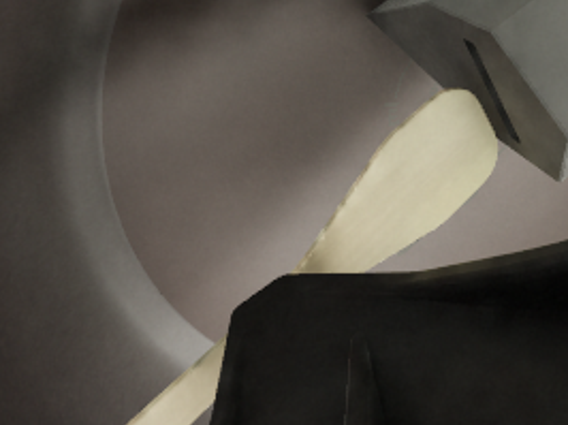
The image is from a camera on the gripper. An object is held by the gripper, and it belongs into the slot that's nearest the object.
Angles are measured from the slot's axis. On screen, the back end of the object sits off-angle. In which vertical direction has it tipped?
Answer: Down

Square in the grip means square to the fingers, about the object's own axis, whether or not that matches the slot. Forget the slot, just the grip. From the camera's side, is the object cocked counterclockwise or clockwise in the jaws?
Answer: clockwise

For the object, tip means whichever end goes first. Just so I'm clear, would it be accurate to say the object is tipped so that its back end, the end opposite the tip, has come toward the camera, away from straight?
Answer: Yes

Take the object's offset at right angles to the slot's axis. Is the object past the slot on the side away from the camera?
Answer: Yes

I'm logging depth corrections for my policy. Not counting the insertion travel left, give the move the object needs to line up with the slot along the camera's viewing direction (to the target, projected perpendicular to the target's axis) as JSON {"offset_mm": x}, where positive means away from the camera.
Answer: {"offset_mm": -10}

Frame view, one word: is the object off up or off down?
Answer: down

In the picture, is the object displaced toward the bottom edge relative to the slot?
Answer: Yes
